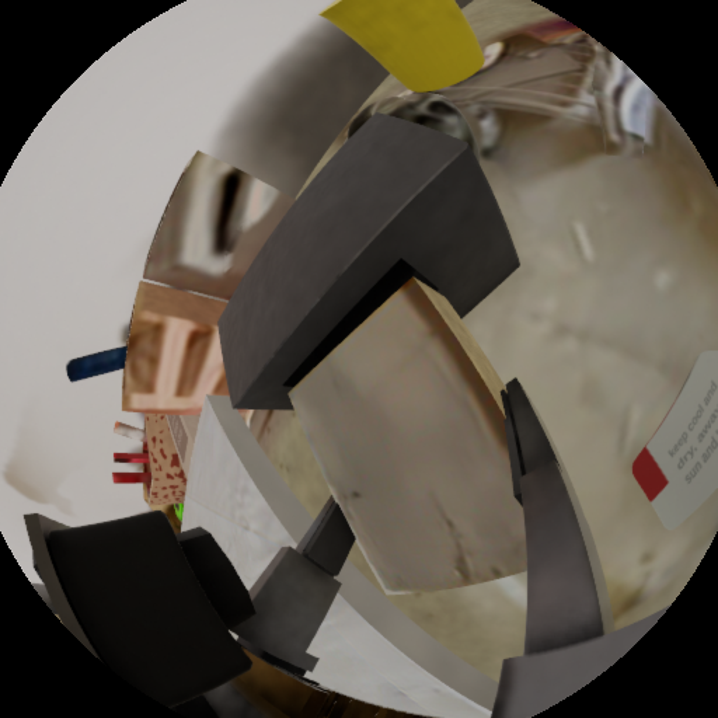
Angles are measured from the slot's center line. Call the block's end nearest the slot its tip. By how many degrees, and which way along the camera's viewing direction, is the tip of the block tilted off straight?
7° toward the camera
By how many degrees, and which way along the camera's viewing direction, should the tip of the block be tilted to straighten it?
7° away from the camera
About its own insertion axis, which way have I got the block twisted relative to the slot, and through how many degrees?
Counterclockwise, through 2 degrees.
